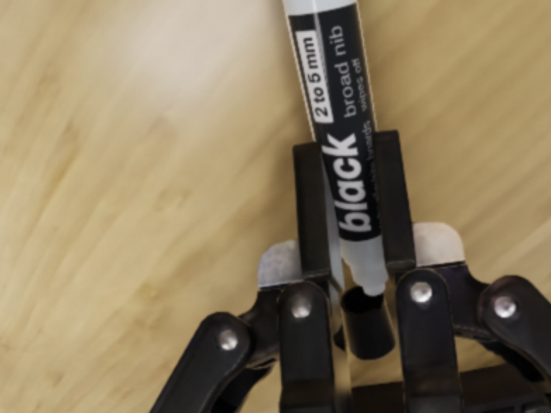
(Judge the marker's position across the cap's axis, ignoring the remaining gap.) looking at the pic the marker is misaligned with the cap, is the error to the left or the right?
to the right
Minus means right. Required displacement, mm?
4.8 mm
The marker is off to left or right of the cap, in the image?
Right
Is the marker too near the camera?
Yes
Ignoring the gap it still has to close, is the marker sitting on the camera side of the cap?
Yes
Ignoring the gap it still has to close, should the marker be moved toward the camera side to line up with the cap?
No
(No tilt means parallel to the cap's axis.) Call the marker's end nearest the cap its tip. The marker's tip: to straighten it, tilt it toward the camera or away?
Away, by 3°.
